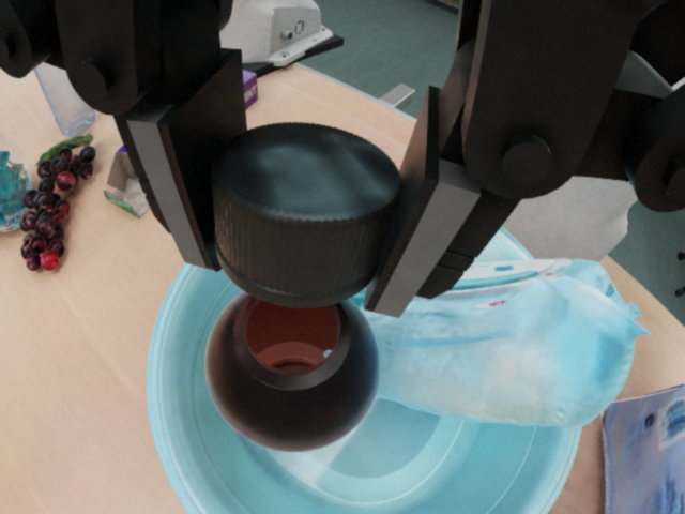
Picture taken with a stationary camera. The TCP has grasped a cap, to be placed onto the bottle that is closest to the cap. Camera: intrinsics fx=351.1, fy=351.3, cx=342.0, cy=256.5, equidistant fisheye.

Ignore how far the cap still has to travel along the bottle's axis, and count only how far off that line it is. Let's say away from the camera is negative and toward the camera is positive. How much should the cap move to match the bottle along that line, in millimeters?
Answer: +5 mm

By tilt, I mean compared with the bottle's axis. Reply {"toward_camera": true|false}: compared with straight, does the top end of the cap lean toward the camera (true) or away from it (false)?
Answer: {"toward_camera": false}

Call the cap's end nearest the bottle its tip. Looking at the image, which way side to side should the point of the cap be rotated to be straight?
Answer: Right

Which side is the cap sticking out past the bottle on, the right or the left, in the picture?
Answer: right
